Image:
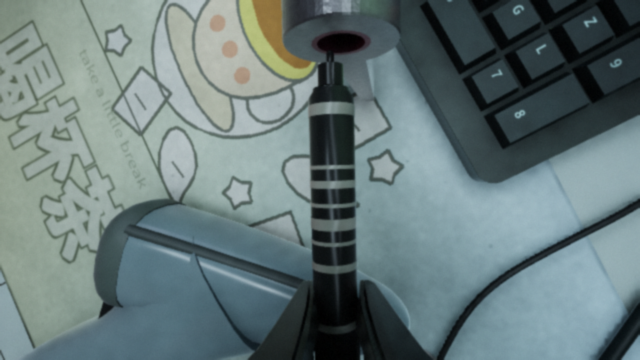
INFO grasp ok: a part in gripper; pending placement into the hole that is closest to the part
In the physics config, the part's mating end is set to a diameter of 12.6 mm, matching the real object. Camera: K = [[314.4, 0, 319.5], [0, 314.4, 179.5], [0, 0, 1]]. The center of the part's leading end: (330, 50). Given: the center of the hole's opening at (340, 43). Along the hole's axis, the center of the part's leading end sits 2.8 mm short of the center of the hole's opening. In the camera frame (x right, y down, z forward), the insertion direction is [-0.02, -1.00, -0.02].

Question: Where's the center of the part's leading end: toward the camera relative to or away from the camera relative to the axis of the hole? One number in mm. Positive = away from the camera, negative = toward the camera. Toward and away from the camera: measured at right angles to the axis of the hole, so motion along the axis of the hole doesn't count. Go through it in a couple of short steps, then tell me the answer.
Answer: Leading end at (330, 50), hole at (340, 43)
Gap along the axis ≈ 2.8 mm
Pushed straight in, it lands at (329, 39)
Its miss has a component of 4.6 px toward the camera
Scale that way ≈ 1.52 px/mm
Offset = 4.6 / 1.52 = 3.0 mm
Final answer: -3.0

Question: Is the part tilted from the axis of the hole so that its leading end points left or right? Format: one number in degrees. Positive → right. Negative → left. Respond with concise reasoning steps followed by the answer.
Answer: Leading end at (330, 50)
50 mm back along its center line: (333, 233)
If it were straight, that would be at (333, 234)
The difference has a component of 0.4 px right
At about 3.63 px/mm, that's 0.4 / 3.63 = 0.1 mm
Its back end leans asin(0.1 / 50) = 0° that way
Final answer: 0

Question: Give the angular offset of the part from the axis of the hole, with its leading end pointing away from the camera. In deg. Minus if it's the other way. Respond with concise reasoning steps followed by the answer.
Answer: If it were straight, the part would be seen about 69° from end-on
It's seen about 70° from end-on
Its back end leans 70 - 69 = 1° away from the camera, so its leading end points toward the camera
Final answer: -1

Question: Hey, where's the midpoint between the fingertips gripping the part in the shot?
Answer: (335, 299)

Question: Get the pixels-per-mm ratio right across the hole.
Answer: 3.6

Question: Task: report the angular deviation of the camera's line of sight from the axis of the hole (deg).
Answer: 68°

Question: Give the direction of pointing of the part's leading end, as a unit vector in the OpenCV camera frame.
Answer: [-0.02, -1.00, -0.04]
